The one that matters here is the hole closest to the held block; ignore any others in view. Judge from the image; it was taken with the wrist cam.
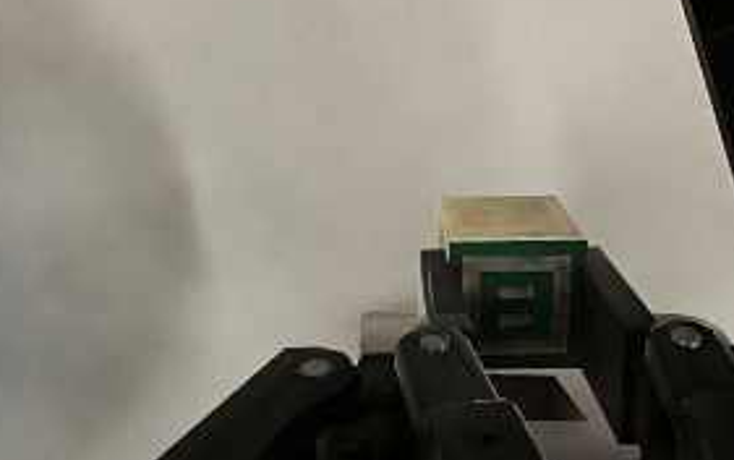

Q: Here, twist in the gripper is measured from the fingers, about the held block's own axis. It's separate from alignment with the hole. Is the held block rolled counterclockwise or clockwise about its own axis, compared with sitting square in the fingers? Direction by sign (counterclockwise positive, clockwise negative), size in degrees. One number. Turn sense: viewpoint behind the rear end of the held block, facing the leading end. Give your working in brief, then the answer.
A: Across its leading end, its midline runs from (441, 336) to (565, 333)
Square in the fingers, that would run from (441, 336) to (565, 333)
So it's rolled about 0°
Answer: 0
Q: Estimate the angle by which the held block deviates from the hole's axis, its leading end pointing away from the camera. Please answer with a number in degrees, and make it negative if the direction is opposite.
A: 15
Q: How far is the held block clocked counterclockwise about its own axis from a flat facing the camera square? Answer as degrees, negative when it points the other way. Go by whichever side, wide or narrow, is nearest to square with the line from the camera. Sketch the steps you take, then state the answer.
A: Across its leading end, its midline runs from (441, 336) to (565, 333)
Square to the camera, that would run from (441, 330) to (566, 339)
So it's rolled about 10° counterclockwise
Answer: 10
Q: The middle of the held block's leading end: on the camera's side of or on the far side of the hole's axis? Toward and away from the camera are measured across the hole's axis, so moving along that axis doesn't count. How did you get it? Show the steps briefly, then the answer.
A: Leading end at (503, 334), hole at (502, 395)
Gap along the axis ≈ 11.0 mm
Pushed straight in, it lands at (502, 384)
Its miss has a component of 10.1 px away from the camera
Scale that way ≈ 1.46 px/mm
Offset = 10.1 / 1.46 = 6.9 mm
Answer: far side
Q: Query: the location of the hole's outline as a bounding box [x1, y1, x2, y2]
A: [428, 372, 589, 421]
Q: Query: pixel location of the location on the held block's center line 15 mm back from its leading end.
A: (505, 272)
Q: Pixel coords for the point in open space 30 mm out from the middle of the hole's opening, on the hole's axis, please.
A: (505, 253)
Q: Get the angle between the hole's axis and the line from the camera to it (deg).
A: 72
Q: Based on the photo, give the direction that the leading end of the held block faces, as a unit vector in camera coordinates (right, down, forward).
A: [0.00, 0.98, 0.20]
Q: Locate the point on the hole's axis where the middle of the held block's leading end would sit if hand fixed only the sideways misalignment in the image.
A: (503, 343)
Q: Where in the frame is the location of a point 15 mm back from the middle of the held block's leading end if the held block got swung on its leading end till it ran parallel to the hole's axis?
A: (504, 267)
